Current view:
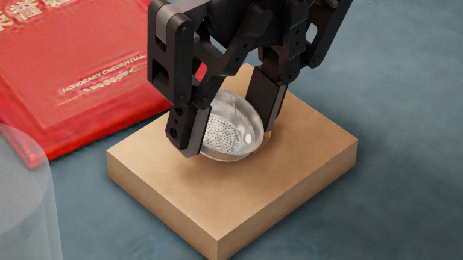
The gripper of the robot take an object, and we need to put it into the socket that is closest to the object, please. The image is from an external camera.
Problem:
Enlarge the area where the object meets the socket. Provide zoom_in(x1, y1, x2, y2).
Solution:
zoom_in(100, 30, 330, 260)
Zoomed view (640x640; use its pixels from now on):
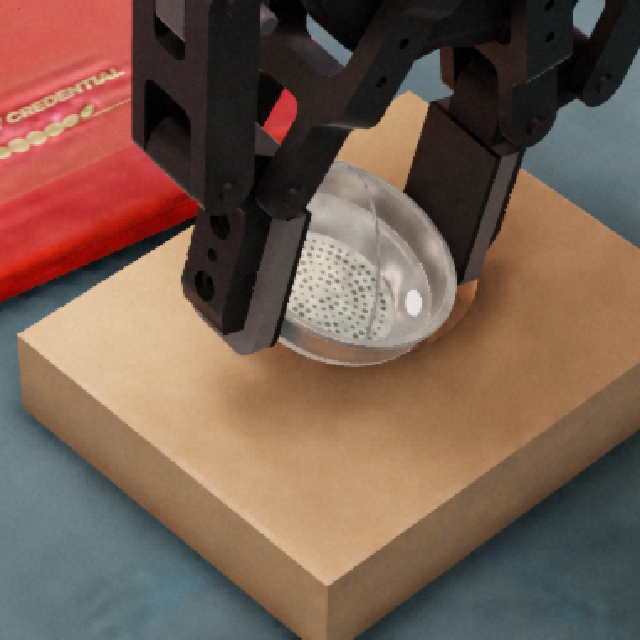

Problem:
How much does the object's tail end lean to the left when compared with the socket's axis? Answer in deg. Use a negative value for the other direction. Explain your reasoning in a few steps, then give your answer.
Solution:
Lower end at [318, 294]
30 mm back along its center line: [371, 206]
If it were straight, that would be at [320, 191]
The difference has a component of 51.7 px to the right
At about 4.81 px/mm, that's 51.7 / 4.81 = 10.7 mm
Its tail end leans asin(10.7 / 30) = 21° that way, so its lower end points to the left
Answer: -21

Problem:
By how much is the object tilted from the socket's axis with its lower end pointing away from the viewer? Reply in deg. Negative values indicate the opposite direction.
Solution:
+4

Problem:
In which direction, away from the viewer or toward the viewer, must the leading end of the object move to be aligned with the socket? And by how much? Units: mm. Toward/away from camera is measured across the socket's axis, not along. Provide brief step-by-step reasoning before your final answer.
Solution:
Lower end at [318, 294], socket at [358, 273]
Gap along the axis ≈ 9.1 mm
Pushed straight in, it lands at [318, 324]
Its miss has a component of 51.2 px toward the viewer
Scale that way ≈ 3.22 px/mm
Offset = 51.2 / 3.22 = 15.9 mm
Answer: 15.9 mm away

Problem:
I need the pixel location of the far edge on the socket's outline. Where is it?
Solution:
[359, 193]

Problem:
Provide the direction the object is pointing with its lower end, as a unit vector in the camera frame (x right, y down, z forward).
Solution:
[-0.38, 0.61, 0.69]
